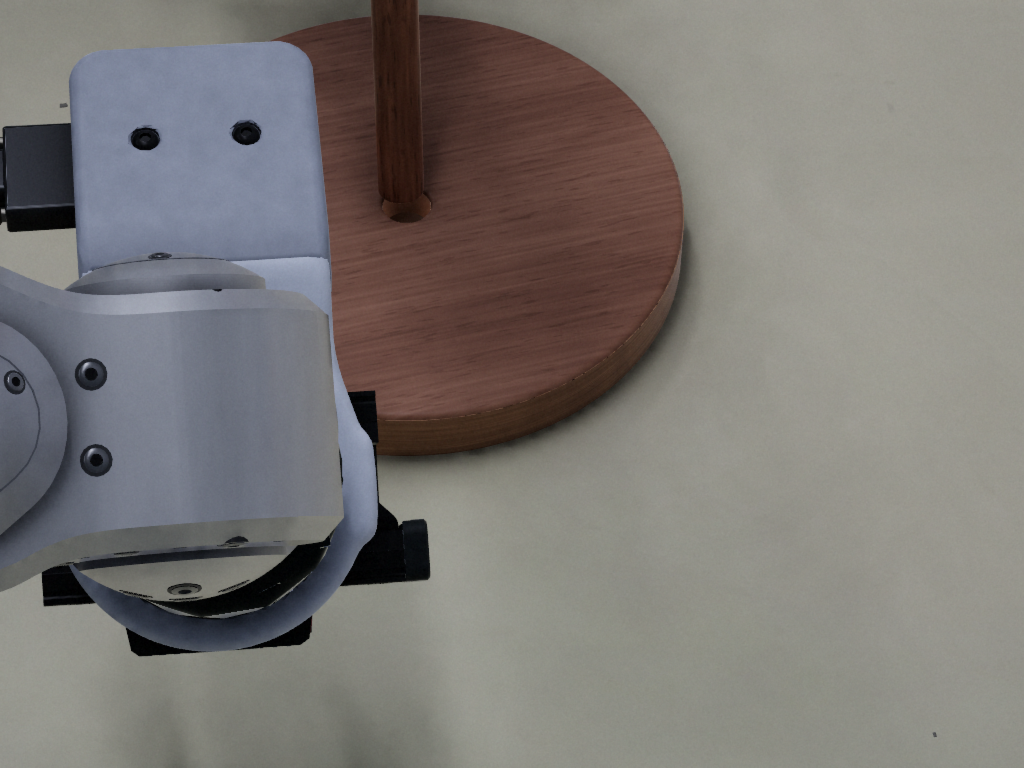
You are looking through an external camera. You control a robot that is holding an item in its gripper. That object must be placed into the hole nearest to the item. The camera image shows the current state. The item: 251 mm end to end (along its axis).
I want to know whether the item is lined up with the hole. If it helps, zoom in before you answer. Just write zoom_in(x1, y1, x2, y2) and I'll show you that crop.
zoom_in(310, 50, 510, 250)
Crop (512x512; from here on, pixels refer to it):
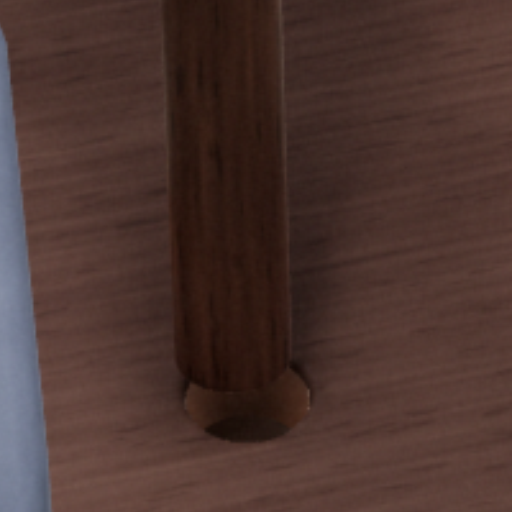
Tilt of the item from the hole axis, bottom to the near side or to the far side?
Near side
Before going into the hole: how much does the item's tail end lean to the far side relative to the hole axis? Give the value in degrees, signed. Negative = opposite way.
10
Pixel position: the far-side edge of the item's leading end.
[233, 326]
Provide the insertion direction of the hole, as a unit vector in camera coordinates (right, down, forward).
[-0.02, 0.65, 0.76]
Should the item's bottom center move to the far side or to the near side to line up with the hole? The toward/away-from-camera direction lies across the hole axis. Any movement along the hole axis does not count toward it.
Near side
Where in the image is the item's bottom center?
[233, 361]
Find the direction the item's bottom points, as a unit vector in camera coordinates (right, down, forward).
[0.01, 0.77, 0.64]
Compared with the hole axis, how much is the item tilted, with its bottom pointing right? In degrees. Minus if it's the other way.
1
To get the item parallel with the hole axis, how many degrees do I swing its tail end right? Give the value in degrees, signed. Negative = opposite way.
1
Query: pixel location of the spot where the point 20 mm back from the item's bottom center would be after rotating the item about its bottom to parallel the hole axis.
[232, 223]
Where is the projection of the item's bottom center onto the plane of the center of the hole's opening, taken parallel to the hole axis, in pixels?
[233, 387]
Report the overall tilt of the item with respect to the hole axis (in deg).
10
